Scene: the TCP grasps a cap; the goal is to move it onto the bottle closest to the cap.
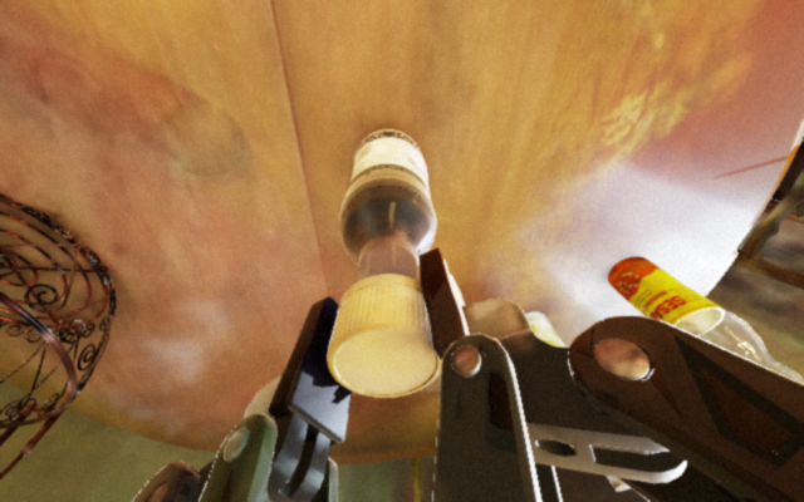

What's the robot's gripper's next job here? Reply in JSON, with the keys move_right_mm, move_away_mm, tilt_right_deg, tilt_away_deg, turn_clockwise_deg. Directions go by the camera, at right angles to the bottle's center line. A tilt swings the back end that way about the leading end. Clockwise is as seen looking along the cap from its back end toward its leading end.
{"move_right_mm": 1.6, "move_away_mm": 2.0, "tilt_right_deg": 1, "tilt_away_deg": 1, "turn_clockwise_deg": 0}
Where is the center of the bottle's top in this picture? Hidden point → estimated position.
(392, 294)
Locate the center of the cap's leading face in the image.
(388, 313)
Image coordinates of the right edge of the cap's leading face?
(437, 312)
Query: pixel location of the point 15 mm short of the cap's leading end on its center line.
(388, 351)
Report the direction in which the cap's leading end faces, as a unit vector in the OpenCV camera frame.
[-0.04, -0.51, 0.86]
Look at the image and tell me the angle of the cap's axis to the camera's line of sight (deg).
44.7
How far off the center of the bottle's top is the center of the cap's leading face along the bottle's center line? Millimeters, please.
12 mm
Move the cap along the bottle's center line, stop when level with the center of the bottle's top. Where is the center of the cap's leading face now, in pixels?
(388, 290)
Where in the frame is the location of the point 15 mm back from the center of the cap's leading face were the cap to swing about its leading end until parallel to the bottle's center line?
(389, 352)
